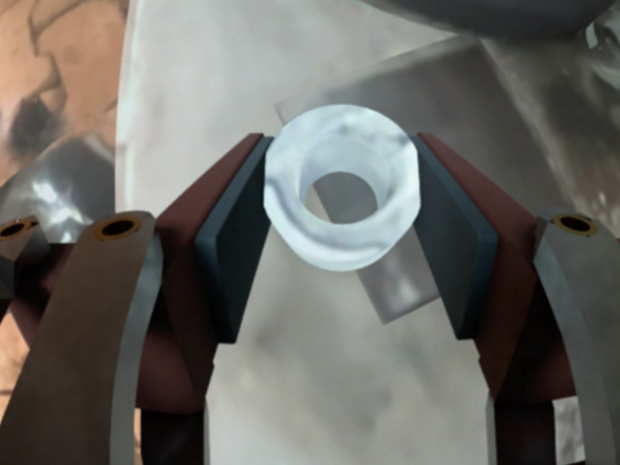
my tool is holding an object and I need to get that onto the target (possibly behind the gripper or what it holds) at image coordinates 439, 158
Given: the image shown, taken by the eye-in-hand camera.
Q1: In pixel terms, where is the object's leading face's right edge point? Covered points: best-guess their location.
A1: (404, 207)

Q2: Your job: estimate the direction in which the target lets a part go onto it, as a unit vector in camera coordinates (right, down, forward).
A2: [-0.04, 0.11, 0.99]

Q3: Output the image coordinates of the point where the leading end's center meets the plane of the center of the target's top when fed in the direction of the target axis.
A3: (339, 212)

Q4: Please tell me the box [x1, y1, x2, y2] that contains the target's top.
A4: [272, 28, 583, 329]

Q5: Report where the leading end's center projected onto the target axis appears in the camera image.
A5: (447, 149)

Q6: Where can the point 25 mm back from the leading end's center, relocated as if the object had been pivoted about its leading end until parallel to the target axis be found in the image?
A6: (343, 187)

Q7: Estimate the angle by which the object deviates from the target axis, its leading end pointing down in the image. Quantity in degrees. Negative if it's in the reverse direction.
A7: 3.7

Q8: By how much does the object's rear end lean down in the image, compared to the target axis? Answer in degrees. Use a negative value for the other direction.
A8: -3.7

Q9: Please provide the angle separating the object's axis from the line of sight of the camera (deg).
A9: 14.2°

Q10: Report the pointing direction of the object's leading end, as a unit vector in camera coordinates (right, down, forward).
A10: [-0.02, 0.17, 0.98]

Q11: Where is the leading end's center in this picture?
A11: (340, 206)

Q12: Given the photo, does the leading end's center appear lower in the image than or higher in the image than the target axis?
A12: lower

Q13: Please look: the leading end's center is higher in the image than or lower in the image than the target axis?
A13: lower

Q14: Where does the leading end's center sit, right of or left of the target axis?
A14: left

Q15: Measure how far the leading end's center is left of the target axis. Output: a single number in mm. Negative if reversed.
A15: 33.7
